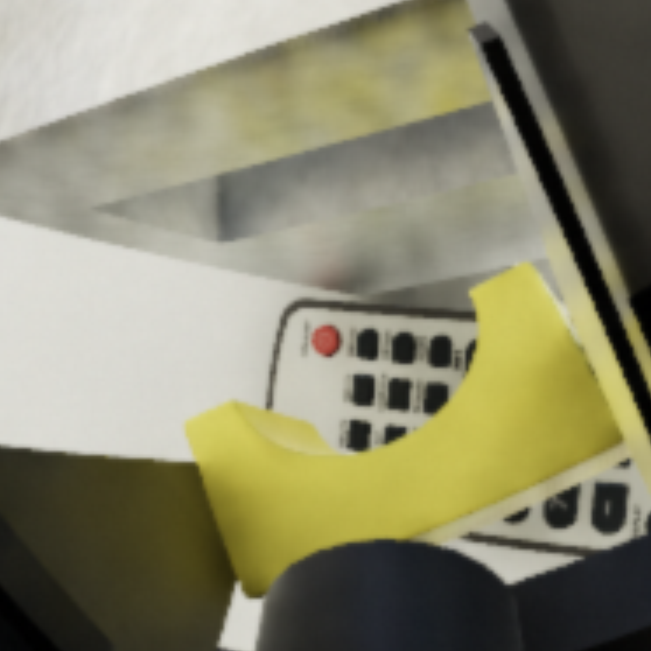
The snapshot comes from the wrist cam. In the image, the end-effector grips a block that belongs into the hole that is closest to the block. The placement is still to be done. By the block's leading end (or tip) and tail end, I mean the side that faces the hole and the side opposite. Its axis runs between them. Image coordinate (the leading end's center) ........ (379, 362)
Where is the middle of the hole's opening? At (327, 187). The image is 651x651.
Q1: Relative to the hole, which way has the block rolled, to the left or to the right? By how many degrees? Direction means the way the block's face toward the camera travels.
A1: Right, 8°
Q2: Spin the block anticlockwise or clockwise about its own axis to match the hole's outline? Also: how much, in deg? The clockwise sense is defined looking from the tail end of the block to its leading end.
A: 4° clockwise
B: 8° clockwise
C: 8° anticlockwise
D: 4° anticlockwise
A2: C
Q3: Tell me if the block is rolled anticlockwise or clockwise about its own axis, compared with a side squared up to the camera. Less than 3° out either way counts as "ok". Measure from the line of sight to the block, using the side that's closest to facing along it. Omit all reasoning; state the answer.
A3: Anticlockwise
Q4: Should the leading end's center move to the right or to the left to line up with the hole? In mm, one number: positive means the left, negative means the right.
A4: 4.8
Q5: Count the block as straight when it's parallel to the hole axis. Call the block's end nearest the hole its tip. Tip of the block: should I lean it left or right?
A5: Right.
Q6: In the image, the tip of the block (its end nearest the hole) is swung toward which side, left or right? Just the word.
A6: left
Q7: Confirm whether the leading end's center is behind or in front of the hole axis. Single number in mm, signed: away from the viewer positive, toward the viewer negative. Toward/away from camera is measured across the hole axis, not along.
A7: 24.1
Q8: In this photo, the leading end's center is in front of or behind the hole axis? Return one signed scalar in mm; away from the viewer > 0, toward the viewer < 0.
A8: 24.1
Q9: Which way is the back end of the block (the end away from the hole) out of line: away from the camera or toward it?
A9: Toward it
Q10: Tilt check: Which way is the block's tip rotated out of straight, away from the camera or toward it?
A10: The tip is rotated 14° away from the camera.
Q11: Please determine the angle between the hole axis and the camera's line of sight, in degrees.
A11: 74°
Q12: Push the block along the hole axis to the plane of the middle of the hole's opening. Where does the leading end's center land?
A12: (363, 224)
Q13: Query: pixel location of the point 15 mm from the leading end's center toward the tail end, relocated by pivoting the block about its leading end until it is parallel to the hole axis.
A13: (391, 455)
